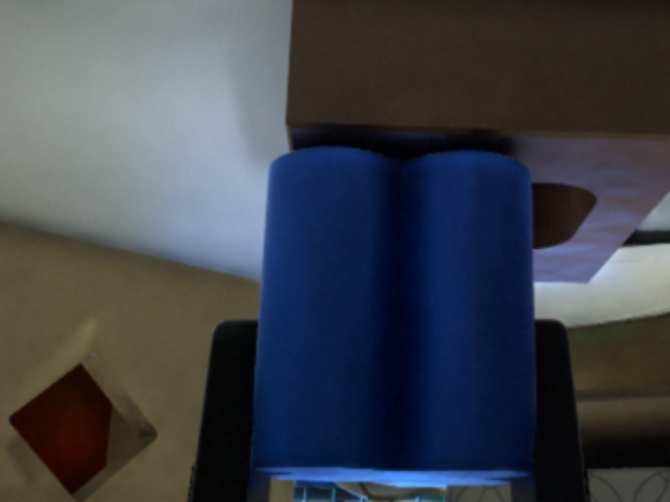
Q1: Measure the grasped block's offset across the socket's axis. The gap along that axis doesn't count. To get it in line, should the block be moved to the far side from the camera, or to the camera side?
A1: To the far side from the camera, 23 mm.

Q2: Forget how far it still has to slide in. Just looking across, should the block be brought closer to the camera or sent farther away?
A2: farther away

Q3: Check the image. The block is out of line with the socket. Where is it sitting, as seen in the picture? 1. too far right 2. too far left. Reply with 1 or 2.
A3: 2
